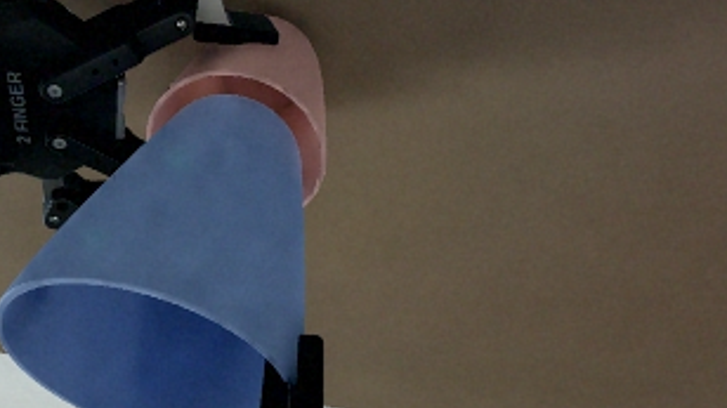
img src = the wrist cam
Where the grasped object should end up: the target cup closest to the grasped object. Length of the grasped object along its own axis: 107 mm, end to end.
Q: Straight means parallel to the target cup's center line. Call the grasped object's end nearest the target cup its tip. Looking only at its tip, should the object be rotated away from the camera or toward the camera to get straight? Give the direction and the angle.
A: Away from the camera, 2°

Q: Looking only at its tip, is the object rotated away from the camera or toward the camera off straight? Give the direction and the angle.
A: Toward the camera, 2°

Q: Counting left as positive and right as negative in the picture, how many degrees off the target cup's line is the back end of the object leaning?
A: 2°

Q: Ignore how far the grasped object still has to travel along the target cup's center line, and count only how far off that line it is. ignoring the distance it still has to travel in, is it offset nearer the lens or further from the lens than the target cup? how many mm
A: nearer the lens, 5 mm
